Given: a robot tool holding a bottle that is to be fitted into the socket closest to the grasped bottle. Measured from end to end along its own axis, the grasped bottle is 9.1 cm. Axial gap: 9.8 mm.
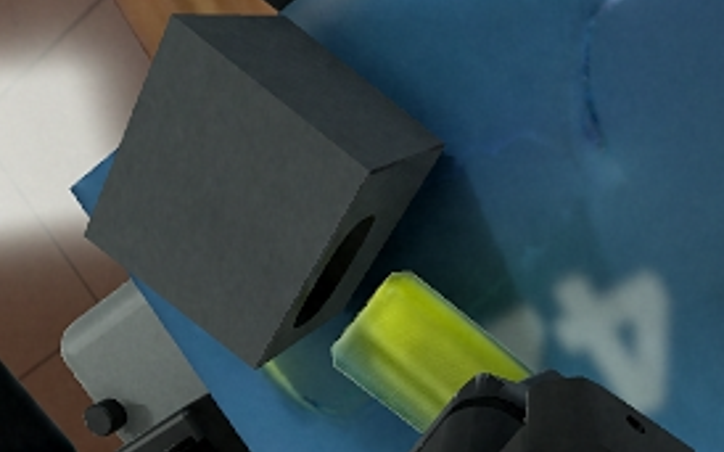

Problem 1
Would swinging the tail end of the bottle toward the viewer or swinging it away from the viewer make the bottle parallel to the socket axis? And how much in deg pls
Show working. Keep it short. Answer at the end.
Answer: If it were straight, the bottle would be seen about 80° from end-on
It's seen about 91° from end-on
Its tail end leans 91 - 80 = 11° away from the viewer, so its leading end points toward the viewer
Answer: Toward, 11 degrees
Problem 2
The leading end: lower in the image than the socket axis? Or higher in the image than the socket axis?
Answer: Lower
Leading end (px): [360, 311]
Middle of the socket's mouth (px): [334, 272]
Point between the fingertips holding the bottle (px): [530, 432]
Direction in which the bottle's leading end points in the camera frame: [-0.77, -0.60, -0.21]
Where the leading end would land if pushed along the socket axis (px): [324, 282]
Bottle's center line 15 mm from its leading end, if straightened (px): [415, 354]
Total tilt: 11 degrees
